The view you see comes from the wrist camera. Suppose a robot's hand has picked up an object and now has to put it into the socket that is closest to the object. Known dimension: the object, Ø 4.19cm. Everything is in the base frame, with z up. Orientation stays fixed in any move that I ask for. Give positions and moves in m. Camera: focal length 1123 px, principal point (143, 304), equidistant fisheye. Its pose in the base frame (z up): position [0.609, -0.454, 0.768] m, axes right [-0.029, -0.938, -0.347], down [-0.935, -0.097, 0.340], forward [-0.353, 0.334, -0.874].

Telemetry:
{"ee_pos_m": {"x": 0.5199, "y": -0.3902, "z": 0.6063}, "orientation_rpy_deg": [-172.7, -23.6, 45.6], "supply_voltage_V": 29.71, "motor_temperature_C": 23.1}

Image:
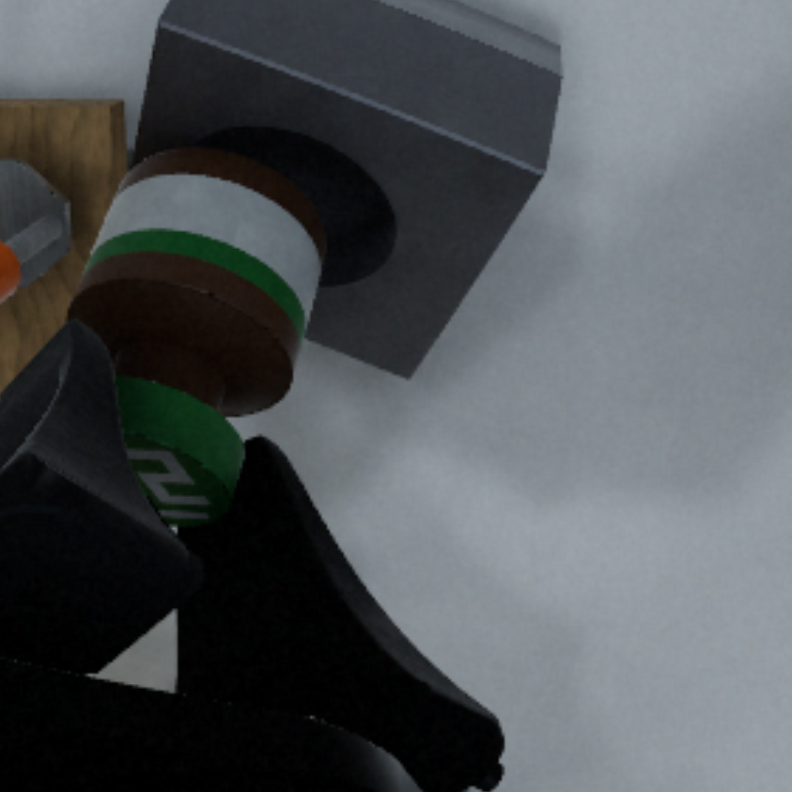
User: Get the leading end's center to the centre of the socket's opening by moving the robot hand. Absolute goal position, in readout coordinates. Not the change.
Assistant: {"x": 0.5218, "y": -0.4019, "z": 0.6038}
